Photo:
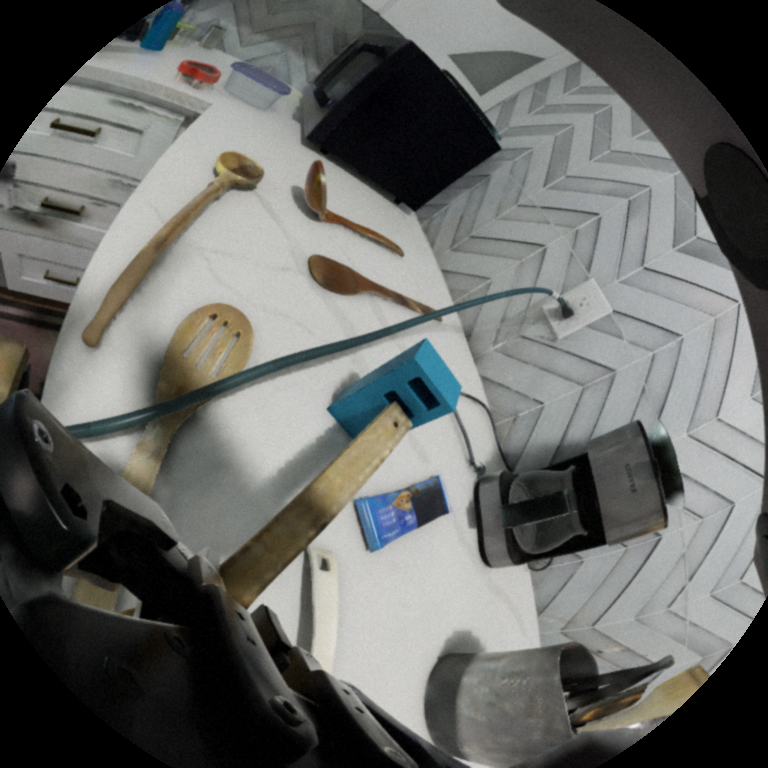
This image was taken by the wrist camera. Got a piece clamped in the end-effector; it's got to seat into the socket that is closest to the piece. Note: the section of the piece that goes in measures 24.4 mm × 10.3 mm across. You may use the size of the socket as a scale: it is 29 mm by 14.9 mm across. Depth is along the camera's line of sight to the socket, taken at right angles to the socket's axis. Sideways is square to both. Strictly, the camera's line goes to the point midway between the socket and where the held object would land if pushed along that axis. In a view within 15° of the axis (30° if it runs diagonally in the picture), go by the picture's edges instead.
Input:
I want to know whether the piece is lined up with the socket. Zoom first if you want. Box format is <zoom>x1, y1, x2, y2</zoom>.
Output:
<zoom>290, 360, 460, 530</zoom>
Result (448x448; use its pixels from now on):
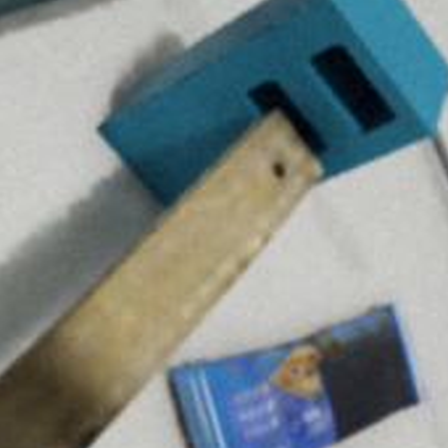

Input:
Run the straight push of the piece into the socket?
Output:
Not yet. Tilt the piece's tail end 9° right and 6° to the far side, pivoting on its leading end. Roll it 5° clockwise, as seen from its tail end. Shift the piece 5.3 mm left. Then slide it straight in.

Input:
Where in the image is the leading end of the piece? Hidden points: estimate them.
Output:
(292, 144)

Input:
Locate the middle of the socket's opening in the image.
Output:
(284, 122)

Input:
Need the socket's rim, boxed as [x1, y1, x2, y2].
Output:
[238, 77, 330, 164]

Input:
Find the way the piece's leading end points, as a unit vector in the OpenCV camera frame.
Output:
[0.46, -0.36, 0.81]

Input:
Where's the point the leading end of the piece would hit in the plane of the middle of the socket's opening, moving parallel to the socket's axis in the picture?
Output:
(298, 132)
